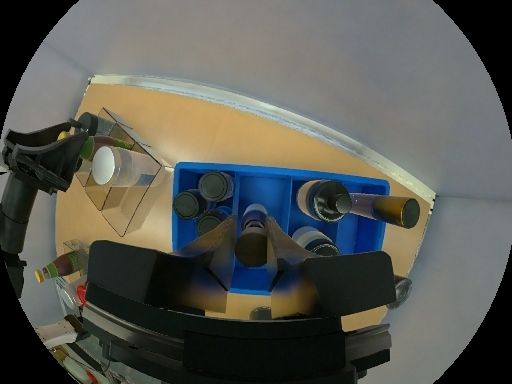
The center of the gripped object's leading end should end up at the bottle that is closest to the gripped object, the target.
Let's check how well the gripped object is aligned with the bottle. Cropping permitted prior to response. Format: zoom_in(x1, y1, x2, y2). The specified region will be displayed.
zoom_in(210, 180, 310, 280)
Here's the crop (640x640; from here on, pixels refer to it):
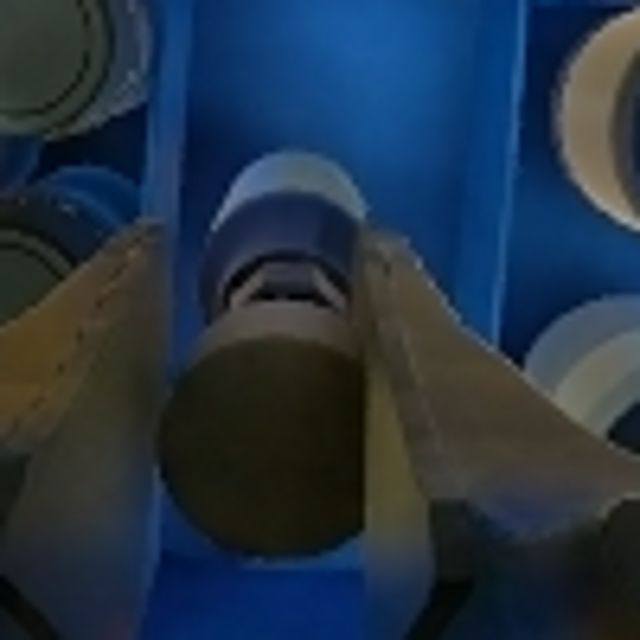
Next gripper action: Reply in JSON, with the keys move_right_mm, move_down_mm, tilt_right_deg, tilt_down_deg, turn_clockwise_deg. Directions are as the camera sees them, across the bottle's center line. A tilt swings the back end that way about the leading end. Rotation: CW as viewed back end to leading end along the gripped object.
{"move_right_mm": -0.1, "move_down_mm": 3.3, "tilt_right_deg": 1, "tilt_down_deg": 0, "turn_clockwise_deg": 0}
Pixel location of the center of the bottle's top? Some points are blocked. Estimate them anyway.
(287, 343)
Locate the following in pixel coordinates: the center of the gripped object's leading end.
(283, 403)
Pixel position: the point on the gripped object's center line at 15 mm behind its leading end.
(279, 443)
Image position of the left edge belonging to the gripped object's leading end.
(175, 401)
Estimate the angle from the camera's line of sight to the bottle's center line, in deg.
15°
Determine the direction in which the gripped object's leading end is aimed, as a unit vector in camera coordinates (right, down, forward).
[0.02, -0.03, 1.00]
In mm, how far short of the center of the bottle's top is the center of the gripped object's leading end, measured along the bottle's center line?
Unclear when looking along the axis: roughly 37 to 57 mm. A look from the side would help.
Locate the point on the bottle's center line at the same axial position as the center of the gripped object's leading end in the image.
(282, 428)
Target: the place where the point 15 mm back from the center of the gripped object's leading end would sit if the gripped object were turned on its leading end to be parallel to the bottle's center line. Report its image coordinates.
(280, 444)
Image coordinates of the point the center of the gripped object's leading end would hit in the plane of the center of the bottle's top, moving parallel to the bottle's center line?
(287, 323)
